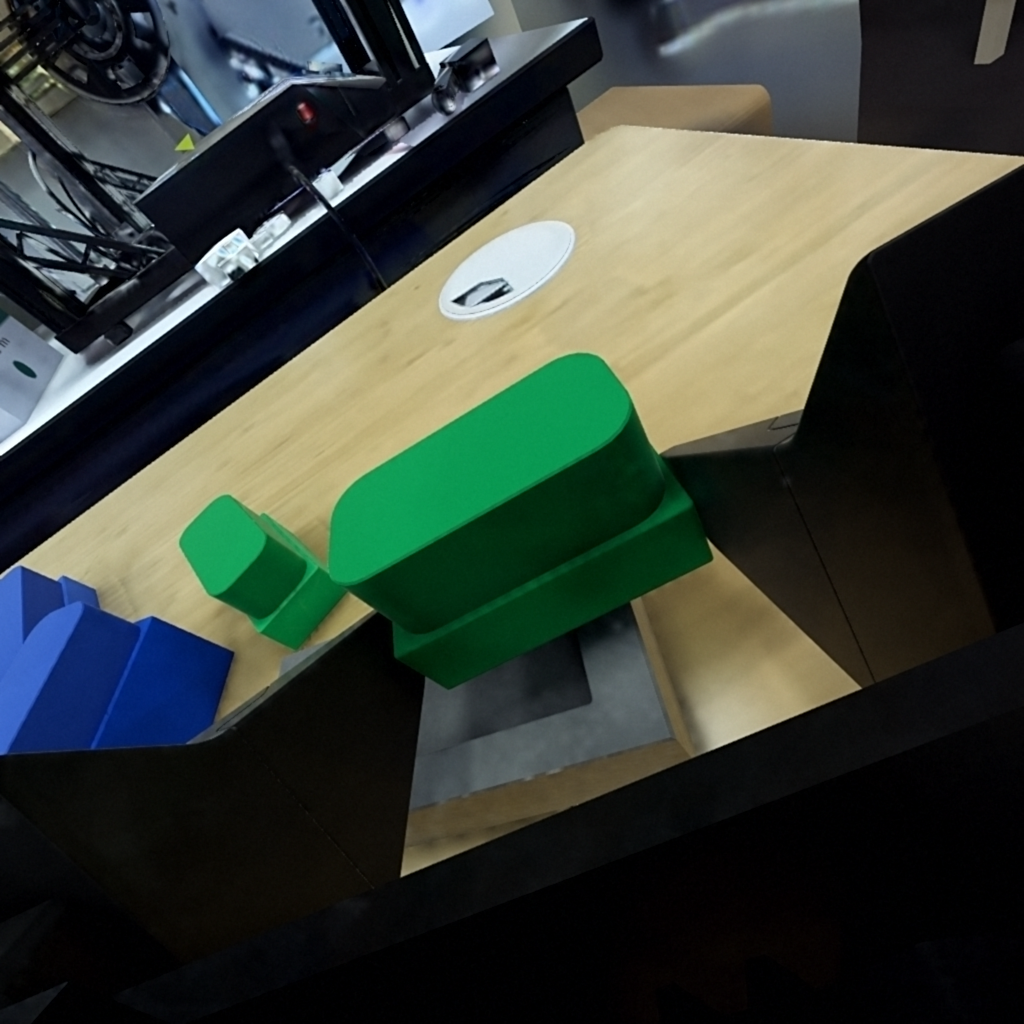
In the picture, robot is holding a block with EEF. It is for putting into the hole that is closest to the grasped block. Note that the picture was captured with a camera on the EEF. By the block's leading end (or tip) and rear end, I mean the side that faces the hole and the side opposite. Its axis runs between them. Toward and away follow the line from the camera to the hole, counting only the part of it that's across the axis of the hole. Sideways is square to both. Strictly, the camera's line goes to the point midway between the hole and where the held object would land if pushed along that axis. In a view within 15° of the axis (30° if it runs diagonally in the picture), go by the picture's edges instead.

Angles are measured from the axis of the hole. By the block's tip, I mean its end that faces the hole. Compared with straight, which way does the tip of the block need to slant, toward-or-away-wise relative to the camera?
Away from the camera
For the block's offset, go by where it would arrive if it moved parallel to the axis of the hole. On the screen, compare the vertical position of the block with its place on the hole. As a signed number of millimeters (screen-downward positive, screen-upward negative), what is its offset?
-32.9 mm
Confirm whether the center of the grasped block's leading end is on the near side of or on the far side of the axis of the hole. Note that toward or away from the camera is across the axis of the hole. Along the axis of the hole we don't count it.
near side
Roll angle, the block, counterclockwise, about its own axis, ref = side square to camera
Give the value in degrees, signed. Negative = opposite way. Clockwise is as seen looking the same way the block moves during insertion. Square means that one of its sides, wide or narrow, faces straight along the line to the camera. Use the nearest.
-16
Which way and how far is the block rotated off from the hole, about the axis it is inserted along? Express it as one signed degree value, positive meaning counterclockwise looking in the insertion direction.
+7°
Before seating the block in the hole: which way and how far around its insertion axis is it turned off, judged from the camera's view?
counterclockwise 7°
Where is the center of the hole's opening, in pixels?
(454, 674)
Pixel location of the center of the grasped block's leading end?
(552, 572)
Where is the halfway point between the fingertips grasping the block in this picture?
(534, 551)
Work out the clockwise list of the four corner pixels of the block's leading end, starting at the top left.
(431, 582), (649, 464), (715, 560), (446, 691)
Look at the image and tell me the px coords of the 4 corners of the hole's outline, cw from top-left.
(352, 654), (562, 574), (593, 702), (341, 779)
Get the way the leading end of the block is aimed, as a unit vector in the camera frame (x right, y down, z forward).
[0.46, 0.57, 0.68]
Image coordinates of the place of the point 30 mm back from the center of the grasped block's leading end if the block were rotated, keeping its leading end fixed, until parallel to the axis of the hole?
(493, 496)
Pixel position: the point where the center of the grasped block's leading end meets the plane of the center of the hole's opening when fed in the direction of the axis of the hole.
(566, 589)
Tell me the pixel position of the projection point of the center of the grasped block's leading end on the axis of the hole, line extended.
(435, 662)
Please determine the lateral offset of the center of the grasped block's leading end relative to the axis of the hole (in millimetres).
34.0 mm
